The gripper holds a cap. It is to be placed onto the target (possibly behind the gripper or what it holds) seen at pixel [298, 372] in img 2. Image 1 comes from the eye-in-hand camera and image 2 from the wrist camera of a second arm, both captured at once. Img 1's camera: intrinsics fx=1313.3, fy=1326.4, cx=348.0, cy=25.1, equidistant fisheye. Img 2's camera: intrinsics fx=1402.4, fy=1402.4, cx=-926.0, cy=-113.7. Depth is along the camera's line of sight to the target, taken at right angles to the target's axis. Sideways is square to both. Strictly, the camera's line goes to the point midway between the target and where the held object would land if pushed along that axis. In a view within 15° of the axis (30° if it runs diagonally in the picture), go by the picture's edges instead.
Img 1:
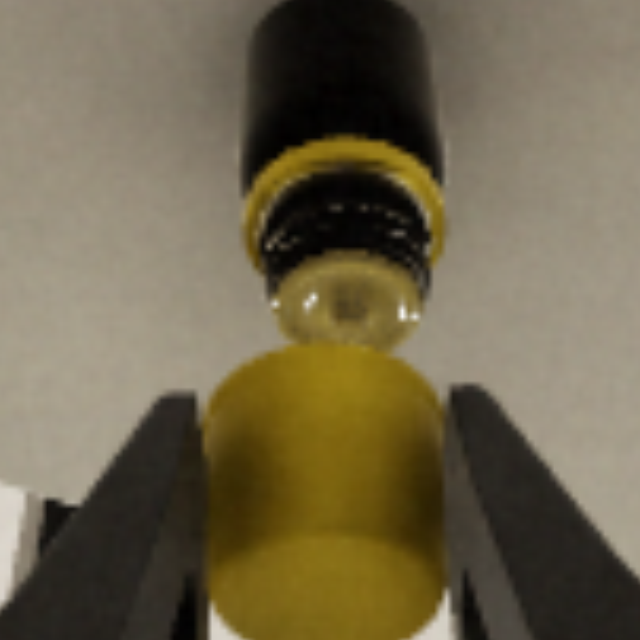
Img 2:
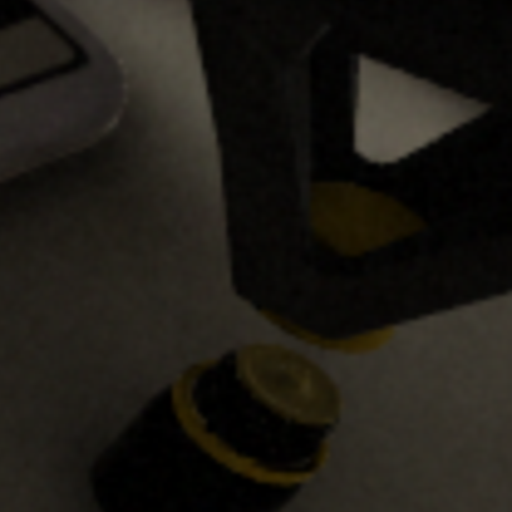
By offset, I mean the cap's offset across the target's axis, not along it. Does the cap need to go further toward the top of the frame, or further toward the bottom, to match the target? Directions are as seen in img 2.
Further toward the bottom

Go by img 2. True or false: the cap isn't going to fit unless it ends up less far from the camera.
False

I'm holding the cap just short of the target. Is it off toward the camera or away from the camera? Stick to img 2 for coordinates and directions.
It's off toward the camera.

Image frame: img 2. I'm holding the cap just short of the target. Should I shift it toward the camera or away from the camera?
I should shift it away from the camera.

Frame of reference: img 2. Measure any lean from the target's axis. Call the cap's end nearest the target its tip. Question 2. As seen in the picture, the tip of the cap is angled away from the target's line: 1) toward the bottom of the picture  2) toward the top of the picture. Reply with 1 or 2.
1
